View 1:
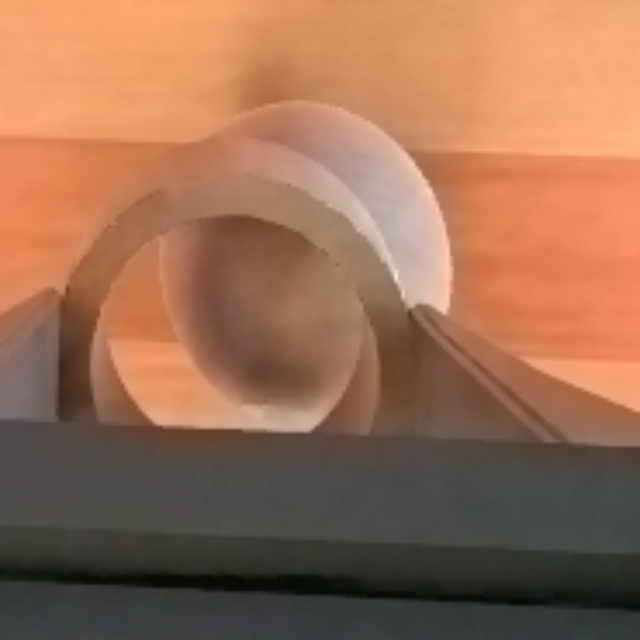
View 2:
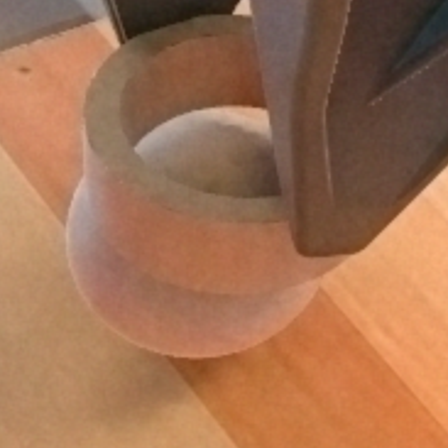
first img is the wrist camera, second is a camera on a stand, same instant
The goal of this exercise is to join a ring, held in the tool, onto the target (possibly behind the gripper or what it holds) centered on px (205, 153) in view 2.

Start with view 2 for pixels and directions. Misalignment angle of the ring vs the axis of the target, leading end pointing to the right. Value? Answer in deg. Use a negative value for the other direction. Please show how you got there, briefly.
Leading end at x=240, y=182
10 mm back along its center line: x=244, y=137
If it were straight, that would be at x=242, y=138
The difference has a component of 2.2 px to the right
At about 7.46 px/mm, that's 2.2 / 7.46 = 0.3 mm
Its rear end leans asin(0.3 / 10) = 2° that way, so its leading end points to the left
So: -2
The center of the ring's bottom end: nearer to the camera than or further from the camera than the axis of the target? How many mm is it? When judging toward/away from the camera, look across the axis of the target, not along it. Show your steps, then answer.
View 2: leading end at x=240, y=182, target at x=205, y=153
View 1: leading end at x=233, y=312, target at x=311, y=308
Let g be the gap along the axis, d the offset away from view 2's camera, and s the offset to the right in view 2
s ≈ 5.0 mm
In view 2 it looks -4.3 mm out along the axis: 0.65 g + 0.76 d - 0.02 s = -4.3
In view 1 it looks -9.5 mm across the axis (right is positive): 0.74 d - 0.67 s = -9.5
Solving: g = 3.3 mm, d = -8.3 mm
So: 8.3 mm nearer
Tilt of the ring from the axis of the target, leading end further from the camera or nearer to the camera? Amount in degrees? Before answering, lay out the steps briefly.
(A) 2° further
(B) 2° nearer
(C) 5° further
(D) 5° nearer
Leading end at x=240, y=182
10 mm back along its center line: x=244, y=137
If it were straight, that would be at x=242, y=138
The difference has a component of 1.6 px further from the camera
At about 5.22 px/mm, that's 1.6 / 5.22 = 0.3 mm
Its rear end leans asin(0.3 / 10) = 2° that way, so its leading end points nearer to the camera
So: B
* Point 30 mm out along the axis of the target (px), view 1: x=327, y=416
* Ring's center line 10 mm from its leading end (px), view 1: x=234, y=348
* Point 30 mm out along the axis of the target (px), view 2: x=206, y=10
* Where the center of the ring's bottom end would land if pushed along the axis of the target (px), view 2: x=240, y=196
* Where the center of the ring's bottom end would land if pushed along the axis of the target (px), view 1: x=233, y=303
